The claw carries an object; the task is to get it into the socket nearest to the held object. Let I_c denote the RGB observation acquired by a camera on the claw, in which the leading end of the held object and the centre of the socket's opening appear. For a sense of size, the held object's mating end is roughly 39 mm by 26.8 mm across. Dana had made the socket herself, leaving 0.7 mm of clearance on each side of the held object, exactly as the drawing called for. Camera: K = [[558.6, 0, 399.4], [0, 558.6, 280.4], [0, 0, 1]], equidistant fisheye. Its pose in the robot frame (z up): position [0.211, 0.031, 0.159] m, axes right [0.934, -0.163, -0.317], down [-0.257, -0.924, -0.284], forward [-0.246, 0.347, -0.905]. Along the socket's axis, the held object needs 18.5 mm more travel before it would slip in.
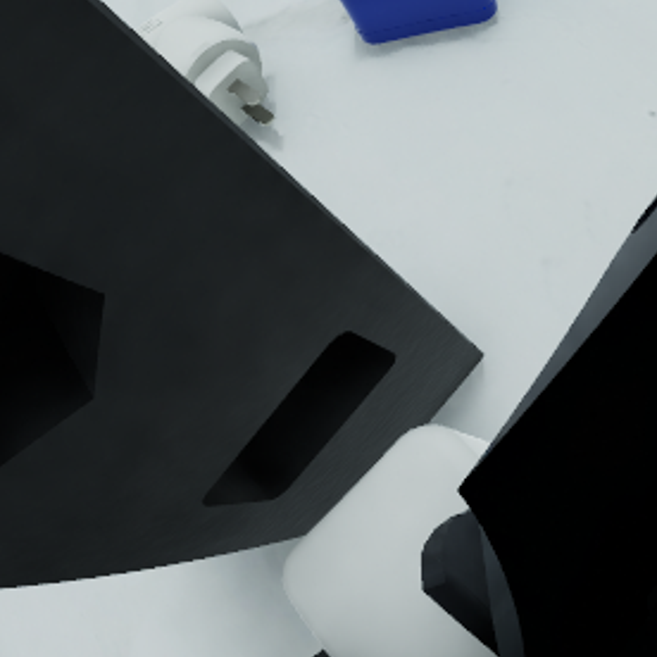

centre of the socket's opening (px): (304, 428)
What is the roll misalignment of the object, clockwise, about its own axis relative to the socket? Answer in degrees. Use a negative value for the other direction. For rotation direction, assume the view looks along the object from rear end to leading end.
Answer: -1
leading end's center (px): (378, 498)
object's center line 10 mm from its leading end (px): (414, 541)
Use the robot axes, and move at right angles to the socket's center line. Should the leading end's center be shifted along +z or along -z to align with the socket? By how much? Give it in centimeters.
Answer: 0.1 cm +z
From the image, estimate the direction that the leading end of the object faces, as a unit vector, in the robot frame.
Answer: [-0.57, 0.81, -0.17]
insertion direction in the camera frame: [-0.70, -0.57, 0.43]
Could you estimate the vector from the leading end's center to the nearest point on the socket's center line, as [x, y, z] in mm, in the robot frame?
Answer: [-0.3, -0.3, 0.9]
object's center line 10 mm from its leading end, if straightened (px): (420, 538)
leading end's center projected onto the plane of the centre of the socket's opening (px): (308, 426)
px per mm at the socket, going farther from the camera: 2.1
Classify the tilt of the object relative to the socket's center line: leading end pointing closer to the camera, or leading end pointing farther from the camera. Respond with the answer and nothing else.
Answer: farther
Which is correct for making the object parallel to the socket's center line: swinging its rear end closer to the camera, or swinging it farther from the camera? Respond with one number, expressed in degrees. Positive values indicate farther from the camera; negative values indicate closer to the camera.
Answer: 9
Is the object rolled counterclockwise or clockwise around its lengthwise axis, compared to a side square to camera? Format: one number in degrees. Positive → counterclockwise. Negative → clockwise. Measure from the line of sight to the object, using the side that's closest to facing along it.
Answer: 21
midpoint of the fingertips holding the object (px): (469, 587)
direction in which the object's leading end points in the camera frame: [-0.60, -0.55, 0.58]
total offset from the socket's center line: 0.1 cm
